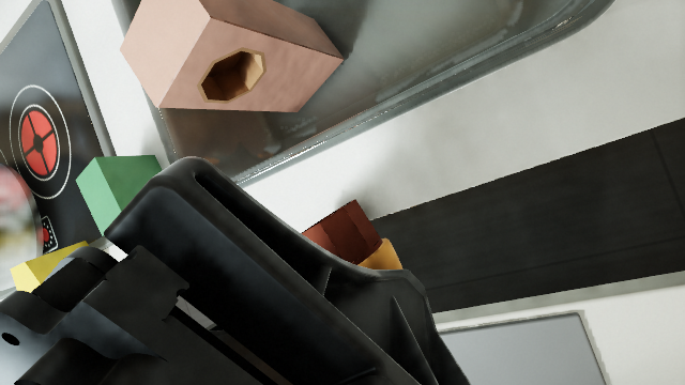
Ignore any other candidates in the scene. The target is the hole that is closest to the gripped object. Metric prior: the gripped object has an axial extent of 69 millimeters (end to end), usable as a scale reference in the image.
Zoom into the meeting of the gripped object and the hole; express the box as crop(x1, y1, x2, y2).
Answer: crop(150, 0, 520, 370)
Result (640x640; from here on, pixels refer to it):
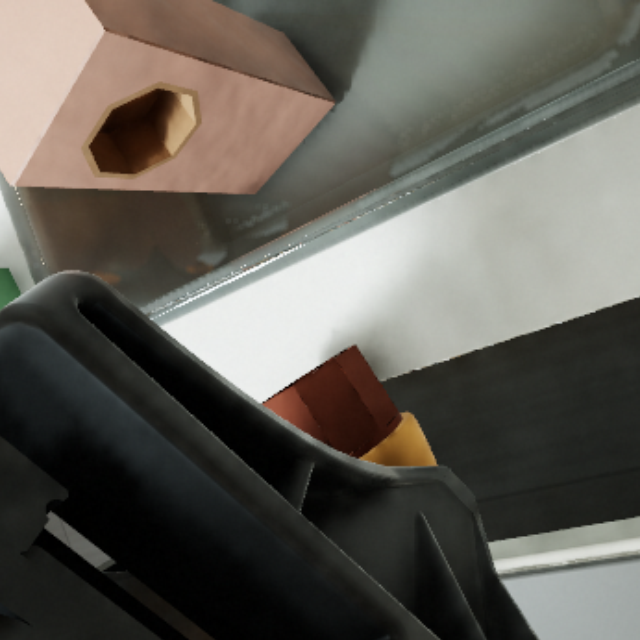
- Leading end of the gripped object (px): (303,375)
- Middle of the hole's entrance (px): (145,134)
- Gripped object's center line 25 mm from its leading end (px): (356,455)
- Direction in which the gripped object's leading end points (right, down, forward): [-0.56, -0.83, 0.02]
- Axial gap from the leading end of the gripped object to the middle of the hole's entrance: 0.0815 m
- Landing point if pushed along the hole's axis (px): (140,138)
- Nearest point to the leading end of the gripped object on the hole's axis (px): (308,371)
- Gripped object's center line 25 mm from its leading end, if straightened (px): (358,455)
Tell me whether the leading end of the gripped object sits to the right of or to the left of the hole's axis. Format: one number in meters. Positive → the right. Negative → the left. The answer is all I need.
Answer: -0.0018
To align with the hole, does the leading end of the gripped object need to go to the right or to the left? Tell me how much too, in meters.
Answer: Right, 0.0018 m
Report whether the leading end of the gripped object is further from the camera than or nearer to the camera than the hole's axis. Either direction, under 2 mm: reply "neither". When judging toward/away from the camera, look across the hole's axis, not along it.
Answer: neither
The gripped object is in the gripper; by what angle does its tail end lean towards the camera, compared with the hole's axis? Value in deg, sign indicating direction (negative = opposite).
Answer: -7.8
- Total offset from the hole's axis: 0.0018 m
